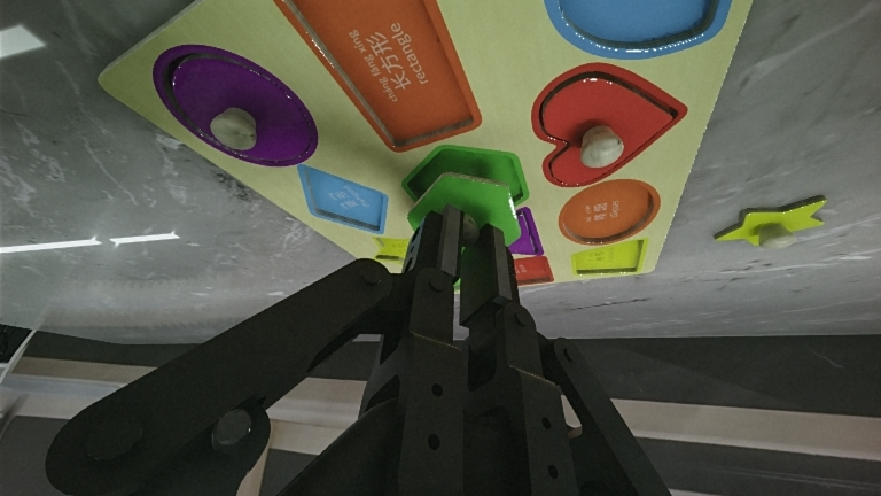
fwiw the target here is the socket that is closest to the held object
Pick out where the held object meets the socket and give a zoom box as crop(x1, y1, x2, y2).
crop(360, 80, 550, 270)
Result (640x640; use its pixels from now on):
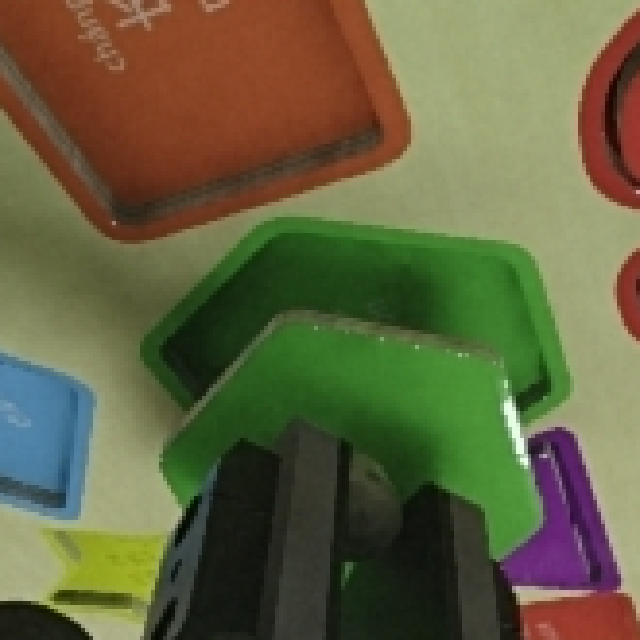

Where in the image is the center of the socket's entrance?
(357, 373)

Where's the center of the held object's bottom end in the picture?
(353, 475)

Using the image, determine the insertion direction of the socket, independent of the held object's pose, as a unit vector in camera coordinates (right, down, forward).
[0.04, -0.89, 0.46]

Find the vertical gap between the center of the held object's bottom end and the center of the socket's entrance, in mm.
13.8

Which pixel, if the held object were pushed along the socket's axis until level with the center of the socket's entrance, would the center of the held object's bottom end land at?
(353, 389)

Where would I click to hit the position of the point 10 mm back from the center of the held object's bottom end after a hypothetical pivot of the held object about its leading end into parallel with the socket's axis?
(353, 543)

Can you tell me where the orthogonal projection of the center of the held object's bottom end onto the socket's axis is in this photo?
(357, 460)

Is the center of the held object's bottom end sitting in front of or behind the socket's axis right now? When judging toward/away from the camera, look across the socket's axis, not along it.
Behind

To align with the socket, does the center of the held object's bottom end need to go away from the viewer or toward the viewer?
Toward

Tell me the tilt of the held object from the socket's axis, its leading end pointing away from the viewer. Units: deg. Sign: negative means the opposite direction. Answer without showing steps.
21.4

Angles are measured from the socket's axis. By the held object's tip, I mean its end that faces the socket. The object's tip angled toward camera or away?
away
